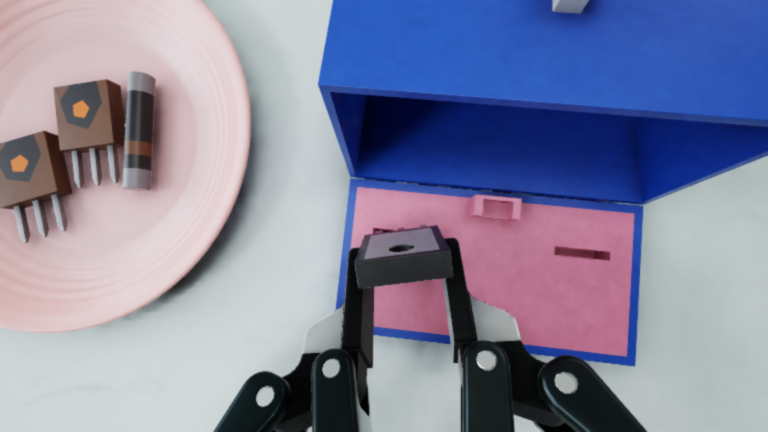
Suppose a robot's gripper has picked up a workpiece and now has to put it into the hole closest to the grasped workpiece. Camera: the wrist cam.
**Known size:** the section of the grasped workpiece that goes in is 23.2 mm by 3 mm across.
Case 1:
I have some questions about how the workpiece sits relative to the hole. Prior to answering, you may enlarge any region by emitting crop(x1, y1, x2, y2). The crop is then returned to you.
crop(320, 160, 460, 300)
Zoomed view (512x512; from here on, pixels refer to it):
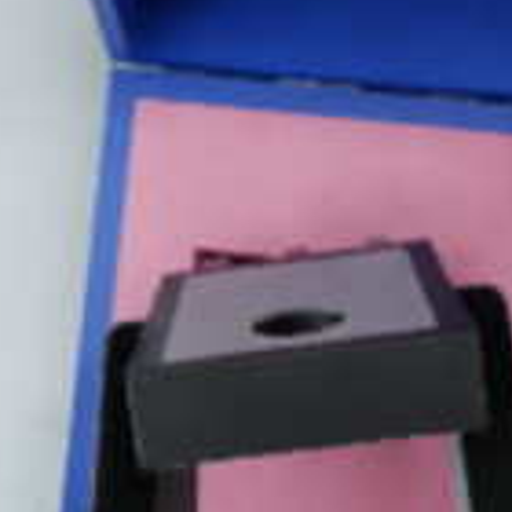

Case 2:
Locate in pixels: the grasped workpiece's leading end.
[297, 251]

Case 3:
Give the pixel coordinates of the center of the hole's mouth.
[288, 272]

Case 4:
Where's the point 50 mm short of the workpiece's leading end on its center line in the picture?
[305, 386]

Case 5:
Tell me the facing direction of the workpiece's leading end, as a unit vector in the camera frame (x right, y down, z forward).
[0.03, -0.20, 0.98]

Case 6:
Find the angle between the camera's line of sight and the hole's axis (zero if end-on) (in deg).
1°

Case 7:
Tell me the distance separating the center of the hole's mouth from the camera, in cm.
16.2 cm

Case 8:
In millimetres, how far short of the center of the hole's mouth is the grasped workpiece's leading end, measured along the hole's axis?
Hard to tell from nearly end-on: probably 0 to 5 mm. A look from the side would help.

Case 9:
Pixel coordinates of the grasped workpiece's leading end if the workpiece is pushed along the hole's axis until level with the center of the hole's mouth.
[297, 252]

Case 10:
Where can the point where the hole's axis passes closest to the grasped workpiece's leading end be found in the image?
[287, 271]

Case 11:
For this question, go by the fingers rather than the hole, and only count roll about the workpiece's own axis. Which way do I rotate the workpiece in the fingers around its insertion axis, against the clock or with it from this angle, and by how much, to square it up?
With the clock, 2°

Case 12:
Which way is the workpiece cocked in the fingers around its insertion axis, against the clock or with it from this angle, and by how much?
Against the clock, 2°

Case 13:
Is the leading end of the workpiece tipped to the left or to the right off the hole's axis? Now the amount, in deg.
Left, 1°

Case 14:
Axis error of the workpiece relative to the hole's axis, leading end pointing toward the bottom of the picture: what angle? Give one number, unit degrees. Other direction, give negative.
-16

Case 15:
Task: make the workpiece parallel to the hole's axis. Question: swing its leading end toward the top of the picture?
No

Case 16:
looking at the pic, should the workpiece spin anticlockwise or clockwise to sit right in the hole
clockwise

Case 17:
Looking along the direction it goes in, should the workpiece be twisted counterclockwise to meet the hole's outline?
No.

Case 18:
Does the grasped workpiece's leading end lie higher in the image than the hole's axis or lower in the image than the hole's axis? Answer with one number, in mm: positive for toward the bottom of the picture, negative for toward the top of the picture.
-2.5

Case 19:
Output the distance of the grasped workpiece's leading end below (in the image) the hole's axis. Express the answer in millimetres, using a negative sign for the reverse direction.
-2.5
